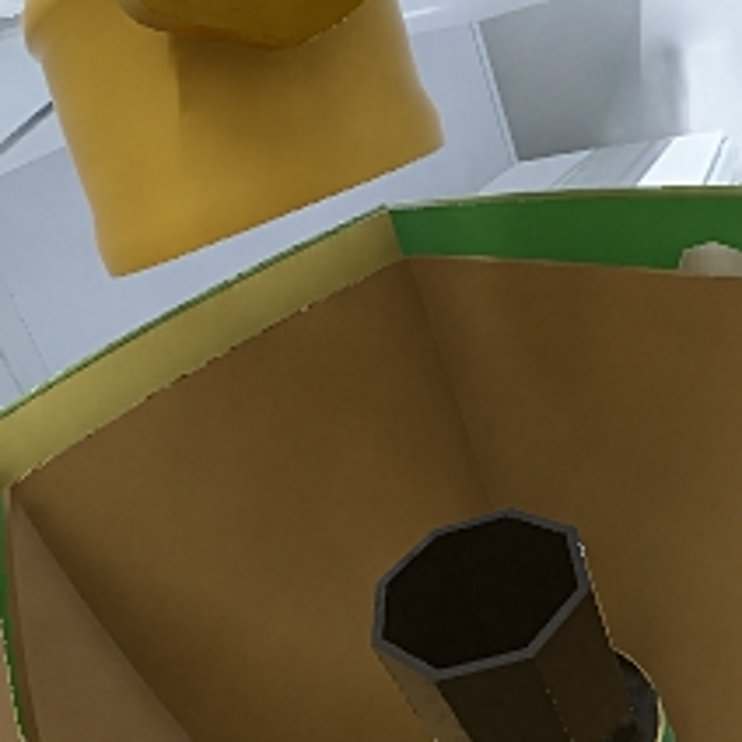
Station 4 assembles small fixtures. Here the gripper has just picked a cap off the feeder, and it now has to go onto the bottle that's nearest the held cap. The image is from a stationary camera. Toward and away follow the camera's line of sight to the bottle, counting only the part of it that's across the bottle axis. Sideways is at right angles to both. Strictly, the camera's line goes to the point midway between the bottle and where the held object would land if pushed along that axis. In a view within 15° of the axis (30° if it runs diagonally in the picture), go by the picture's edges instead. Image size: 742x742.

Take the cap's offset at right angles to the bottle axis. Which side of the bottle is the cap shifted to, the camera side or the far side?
The far side, 3.8 mm.
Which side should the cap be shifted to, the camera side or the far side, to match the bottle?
The camera side, 3.8 mm.
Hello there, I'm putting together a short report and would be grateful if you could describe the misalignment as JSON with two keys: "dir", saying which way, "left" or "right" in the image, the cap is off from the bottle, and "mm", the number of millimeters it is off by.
{"dir": "left", "mm": 3.6}
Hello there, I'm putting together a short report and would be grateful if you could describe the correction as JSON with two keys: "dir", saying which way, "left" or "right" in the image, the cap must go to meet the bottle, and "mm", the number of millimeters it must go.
{"dir": "right", "mm": 3.6}
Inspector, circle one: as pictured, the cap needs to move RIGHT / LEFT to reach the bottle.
Right
